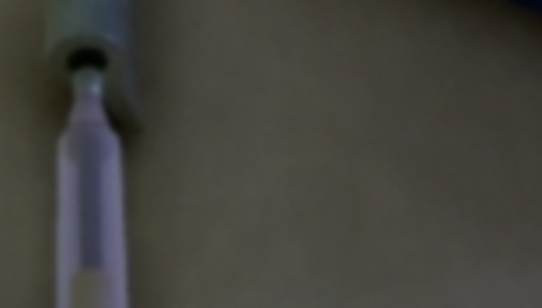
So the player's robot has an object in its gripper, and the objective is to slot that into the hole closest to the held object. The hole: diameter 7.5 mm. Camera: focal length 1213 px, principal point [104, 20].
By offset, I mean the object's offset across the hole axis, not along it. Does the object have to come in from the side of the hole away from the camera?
Yes
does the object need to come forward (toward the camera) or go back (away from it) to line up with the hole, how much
forward, 1.8 mm
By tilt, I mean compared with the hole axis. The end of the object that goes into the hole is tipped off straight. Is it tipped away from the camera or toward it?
away
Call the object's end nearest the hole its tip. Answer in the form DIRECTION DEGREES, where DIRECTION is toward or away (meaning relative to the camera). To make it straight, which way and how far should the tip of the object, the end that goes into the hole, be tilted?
toward 3
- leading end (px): [87, 78]
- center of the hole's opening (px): [87, 62]
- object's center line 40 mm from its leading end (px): [91, 260]
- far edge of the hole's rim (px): [87, 76]
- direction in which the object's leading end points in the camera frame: [-0.03, -0.66, 0.75]
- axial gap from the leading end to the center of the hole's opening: 2.1 mm
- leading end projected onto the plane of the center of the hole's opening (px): [87, 69]
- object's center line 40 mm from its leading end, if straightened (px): [91, 269]
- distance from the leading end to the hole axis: 1.8 mm
